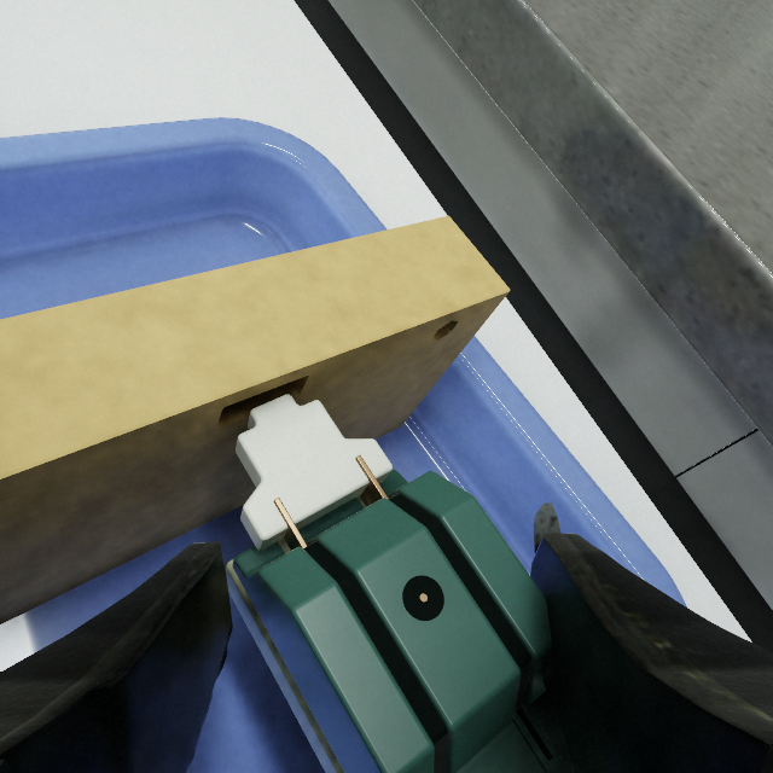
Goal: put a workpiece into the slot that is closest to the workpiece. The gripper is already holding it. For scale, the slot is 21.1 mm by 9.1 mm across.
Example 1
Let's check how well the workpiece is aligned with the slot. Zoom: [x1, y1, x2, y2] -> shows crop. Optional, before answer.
[130, 270, 570, 710]
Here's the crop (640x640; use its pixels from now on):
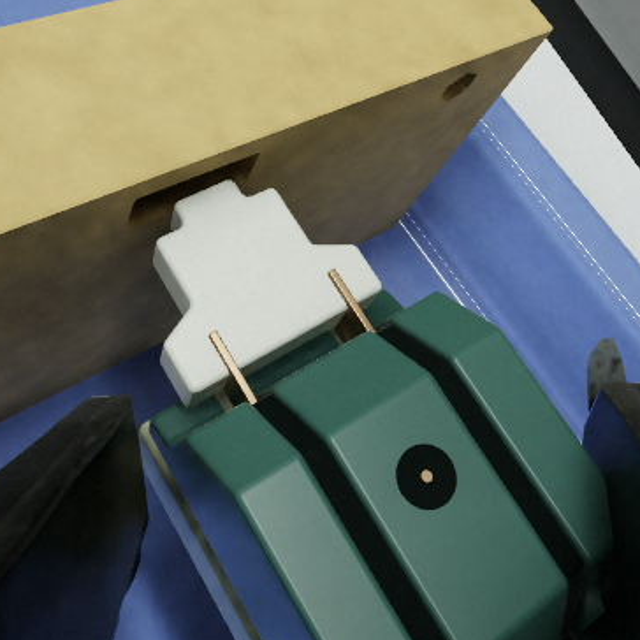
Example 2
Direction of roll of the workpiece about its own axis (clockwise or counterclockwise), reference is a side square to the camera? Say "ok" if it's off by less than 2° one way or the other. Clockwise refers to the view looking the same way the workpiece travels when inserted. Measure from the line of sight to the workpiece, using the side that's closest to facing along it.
clockwise
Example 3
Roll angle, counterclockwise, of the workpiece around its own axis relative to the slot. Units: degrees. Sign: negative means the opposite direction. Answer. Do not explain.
+7.1
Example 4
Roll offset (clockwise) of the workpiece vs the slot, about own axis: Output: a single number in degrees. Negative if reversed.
-7.1
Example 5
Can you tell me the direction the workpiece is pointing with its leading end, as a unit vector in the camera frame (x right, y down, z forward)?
[-0.55, -0.79, 0.29]
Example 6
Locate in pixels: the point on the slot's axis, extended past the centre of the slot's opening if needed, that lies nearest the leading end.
(196, 194)
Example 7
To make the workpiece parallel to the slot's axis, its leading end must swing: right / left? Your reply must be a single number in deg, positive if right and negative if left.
-0.8
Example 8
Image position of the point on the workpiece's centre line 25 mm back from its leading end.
(285, 341)
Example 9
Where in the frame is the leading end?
(199, 201)
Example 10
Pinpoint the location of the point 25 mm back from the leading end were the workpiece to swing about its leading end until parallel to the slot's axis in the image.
(288, 340)
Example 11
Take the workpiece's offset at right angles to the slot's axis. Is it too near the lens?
No
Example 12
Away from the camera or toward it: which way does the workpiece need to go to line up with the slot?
toward
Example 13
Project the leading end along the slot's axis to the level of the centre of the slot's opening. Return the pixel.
(197, 198)
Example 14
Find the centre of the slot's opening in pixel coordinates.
(194, 190)
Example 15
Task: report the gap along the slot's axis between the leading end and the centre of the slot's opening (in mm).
0.6 mm
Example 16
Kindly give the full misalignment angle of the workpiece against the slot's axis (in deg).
1.0°
